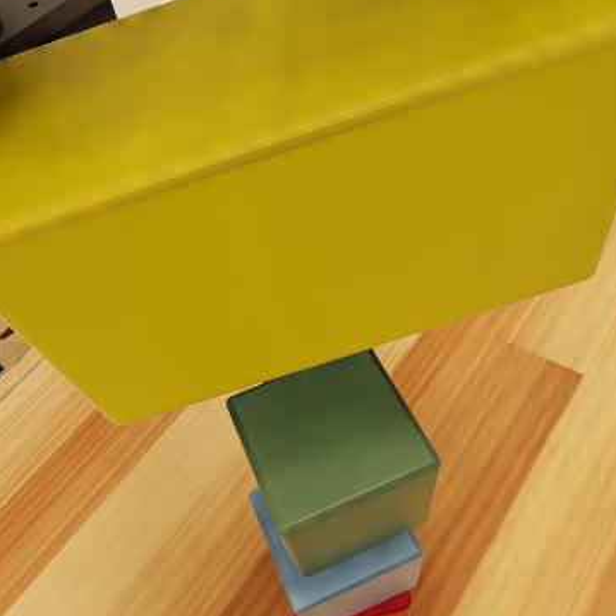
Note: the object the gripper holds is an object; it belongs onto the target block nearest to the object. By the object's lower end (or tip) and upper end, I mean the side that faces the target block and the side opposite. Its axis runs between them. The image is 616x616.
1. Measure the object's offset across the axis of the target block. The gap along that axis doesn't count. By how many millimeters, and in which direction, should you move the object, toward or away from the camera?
7 mm toward the camera
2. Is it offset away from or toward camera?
Away
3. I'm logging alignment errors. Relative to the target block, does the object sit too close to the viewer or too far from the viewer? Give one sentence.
It sits too far from the viewer.
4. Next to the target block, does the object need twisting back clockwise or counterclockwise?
counterclockwise
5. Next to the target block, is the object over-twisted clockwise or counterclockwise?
clockwise
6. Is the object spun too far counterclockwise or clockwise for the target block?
Clockwise
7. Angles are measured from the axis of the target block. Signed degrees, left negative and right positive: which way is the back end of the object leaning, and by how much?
-5°
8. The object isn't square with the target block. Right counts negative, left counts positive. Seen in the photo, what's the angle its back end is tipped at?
5°
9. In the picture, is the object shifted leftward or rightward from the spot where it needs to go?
It's shifted rightward.
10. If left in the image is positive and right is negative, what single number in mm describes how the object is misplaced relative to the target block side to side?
-3 mm
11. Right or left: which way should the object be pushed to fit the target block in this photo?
It should be pushed to the left.
